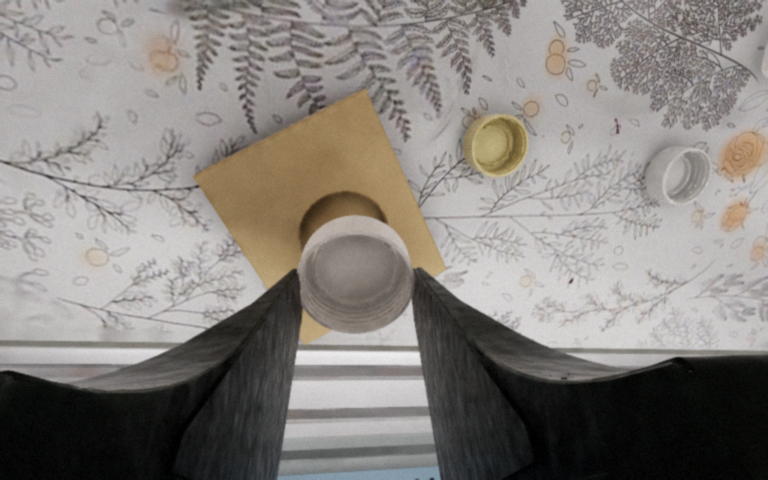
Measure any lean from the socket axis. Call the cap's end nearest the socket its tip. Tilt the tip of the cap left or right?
Left
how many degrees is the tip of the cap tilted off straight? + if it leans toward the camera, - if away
+4°
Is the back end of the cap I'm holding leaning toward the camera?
No.
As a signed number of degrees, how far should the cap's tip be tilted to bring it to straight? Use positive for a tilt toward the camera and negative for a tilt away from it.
-4°
